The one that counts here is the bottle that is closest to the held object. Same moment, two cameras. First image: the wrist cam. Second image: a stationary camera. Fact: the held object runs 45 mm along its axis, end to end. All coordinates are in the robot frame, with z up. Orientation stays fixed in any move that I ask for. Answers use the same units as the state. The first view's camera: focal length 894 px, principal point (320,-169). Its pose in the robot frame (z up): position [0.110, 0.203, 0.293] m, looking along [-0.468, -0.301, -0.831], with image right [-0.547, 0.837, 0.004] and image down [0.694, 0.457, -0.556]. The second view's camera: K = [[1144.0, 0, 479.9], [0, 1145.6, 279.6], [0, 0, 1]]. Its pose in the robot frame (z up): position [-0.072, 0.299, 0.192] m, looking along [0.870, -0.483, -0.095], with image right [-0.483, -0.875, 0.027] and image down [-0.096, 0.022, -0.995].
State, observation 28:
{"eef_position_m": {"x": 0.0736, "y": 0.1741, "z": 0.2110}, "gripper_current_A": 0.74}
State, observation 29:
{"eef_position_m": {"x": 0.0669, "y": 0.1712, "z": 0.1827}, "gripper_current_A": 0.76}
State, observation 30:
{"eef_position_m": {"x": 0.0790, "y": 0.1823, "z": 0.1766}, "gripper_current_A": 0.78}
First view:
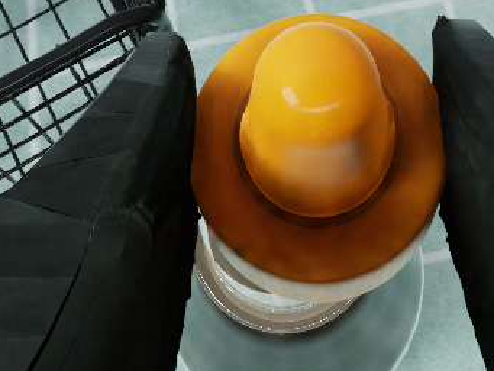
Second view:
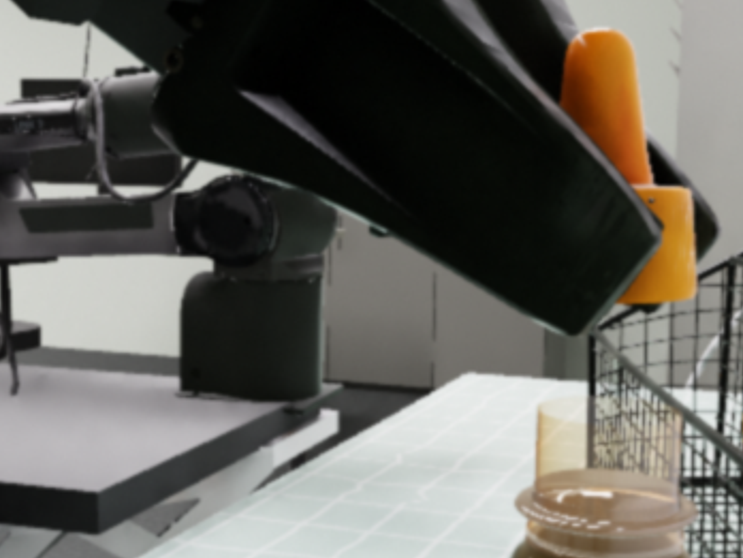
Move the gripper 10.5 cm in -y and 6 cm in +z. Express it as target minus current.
{"x": 0.0000, "y": -0.1050, "z": 0.0600}
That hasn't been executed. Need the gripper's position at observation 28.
{"x": 0.0736, "y": 0.1741, "z": 0.2110}
